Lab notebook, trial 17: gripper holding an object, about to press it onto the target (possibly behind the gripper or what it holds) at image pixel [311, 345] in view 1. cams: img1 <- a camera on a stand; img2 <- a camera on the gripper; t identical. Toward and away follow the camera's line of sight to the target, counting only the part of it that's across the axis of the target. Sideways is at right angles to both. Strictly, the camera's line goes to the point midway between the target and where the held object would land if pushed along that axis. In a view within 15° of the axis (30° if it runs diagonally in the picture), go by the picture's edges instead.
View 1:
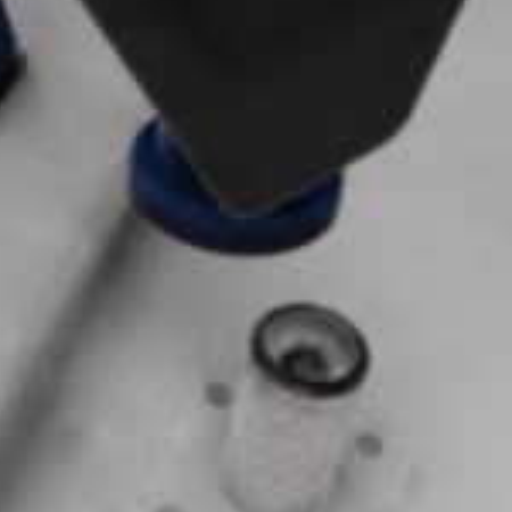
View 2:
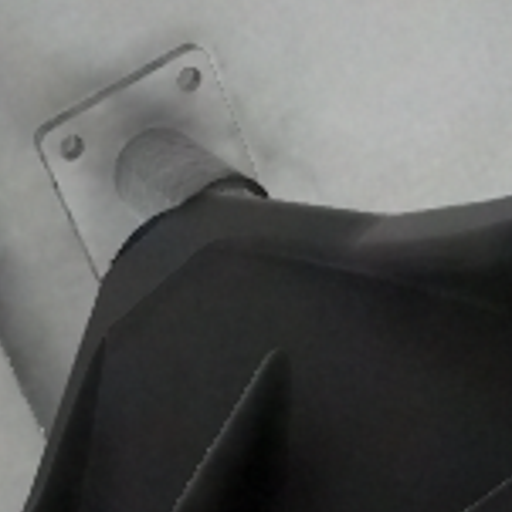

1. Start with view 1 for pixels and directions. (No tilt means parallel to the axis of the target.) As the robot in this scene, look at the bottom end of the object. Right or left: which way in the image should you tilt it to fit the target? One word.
left

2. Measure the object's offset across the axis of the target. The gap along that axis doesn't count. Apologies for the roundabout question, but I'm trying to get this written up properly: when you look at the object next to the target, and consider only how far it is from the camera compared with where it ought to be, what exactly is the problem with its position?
It's too far from the camera

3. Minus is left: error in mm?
-7.7 mm

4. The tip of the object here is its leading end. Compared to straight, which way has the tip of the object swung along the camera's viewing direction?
Toward the camera

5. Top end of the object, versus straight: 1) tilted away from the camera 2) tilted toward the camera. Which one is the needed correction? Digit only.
2

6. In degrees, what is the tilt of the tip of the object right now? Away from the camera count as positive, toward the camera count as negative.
-8°
